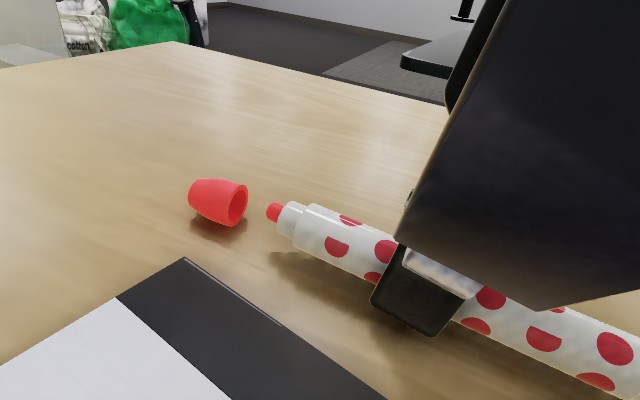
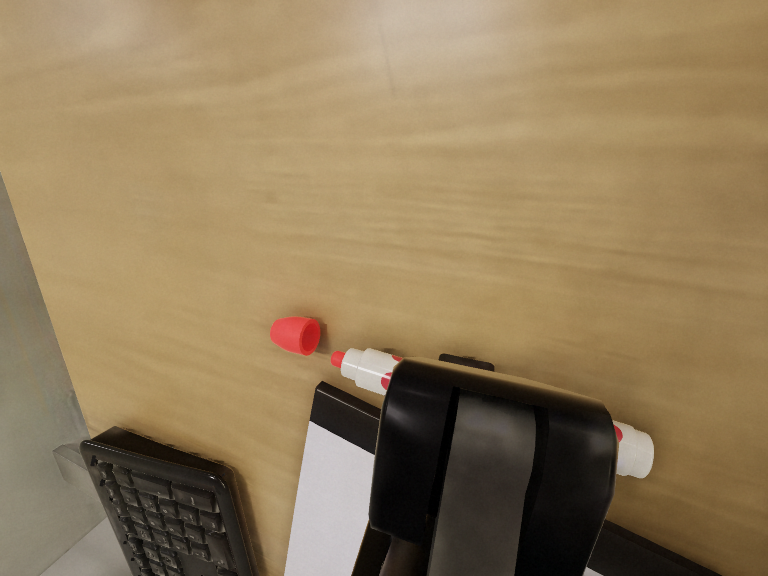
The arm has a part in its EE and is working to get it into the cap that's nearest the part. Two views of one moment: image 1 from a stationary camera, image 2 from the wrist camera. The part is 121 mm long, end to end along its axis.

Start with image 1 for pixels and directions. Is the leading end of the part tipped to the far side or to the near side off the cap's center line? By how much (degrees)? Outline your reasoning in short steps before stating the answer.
If it were straight, the part would be seen about 70° from end-on
It's seen about 65° from end-on
Its back end leans 70 - 65 = 5° to the near side, so its leading end points to the far side
Answer: 5 degrees to the far side
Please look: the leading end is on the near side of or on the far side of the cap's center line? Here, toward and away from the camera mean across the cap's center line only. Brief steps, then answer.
Image 1: leading end at [269, 209], cap at [237, 205]
Image 2: leading end at [332, 357], cap at [310, 337]
Let g be the gap along the axis, d the offset away from image 1's camera, and s the offset downward in image 1
s ≈ -2.4 mm
In image 1 it looks 11.2 mm out along the axis: 0.9 g + 0.43 d = 11.2
In image 2 it looks 6.7 mm across the axis (down is positive): -0.99 d + 0.12 s = 6.7
Solving: g = 15.8 mm, d = -7.1 mm
Answer: near side
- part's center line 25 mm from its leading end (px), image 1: [329, 235]
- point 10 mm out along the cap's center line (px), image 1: [259, 213]
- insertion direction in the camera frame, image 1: [-0.93, -0.28, 0.22]
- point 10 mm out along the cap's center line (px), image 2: [328, 340]
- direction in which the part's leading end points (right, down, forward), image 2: [-0.92, -0.22, 0.31]
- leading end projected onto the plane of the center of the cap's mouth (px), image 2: [303, 350]
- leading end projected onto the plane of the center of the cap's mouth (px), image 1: [231, 197]
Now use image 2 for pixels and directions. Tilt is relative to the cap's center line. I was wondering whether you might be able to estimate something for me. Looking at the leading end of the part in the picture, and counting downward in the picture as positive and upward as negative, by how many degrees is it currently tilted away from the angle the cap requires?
-5°
